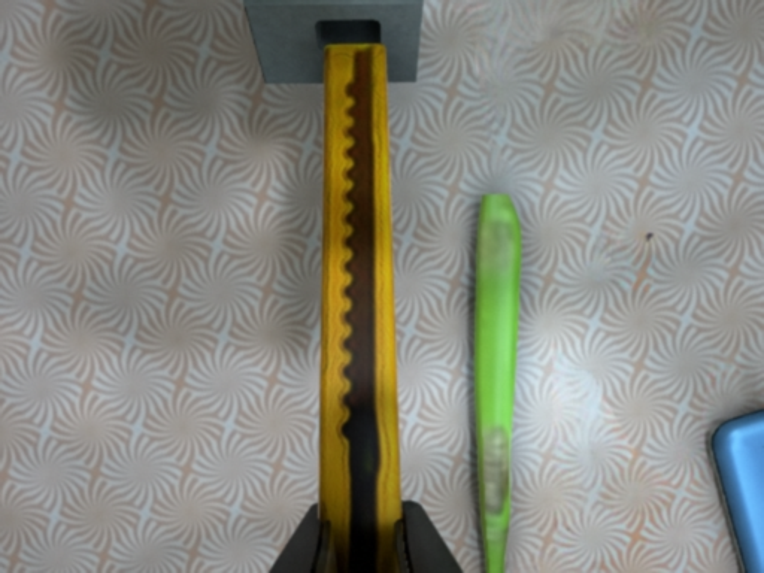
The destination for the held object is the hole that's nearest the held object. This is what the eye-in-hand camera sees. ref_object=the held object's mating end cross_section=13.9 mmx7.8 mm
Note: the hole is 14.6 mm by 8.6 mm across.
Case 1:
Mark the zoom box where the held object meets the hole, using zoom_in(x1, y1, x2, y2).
zoom_in(180, 0, 500, 320)
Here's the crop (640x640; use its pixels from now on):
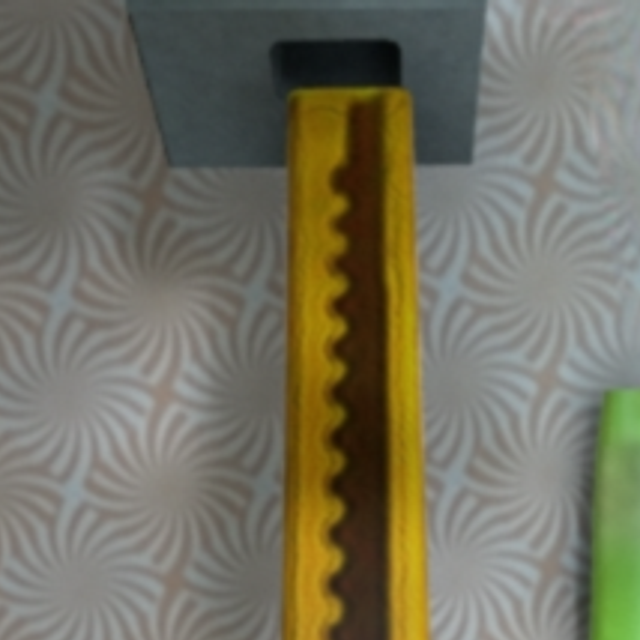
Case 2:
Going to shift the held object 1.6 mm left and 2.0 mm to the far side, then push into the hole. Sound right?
Not yet. That move goes the wrong way. Swing the held object's back end 5° to the near side, pivoting on its leading end. Shift the held object 1.6 mm left and 2.0 mm to the near side. Then slide it straight in.
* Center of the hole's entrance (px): [336, 73]
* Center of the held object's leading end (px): [350, 108]
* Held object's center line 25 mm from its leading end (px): [352, 297]
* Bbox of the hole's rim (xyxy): [267, 39, 401, 104]
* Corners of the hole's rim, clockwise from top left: [267, 40], [401, 39], [401, 103], [276, 104]
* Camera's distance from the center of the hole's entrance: 12.9 cm
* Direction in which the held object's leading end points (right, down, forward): [-0.02, -0.95, 0.31]
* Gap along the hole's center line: 3.0 mm
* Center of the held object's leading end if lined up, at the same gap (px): [336, 92]
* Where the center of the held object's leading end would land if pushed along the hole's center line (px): [350, 88]
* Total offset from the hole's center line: 2.6 mm
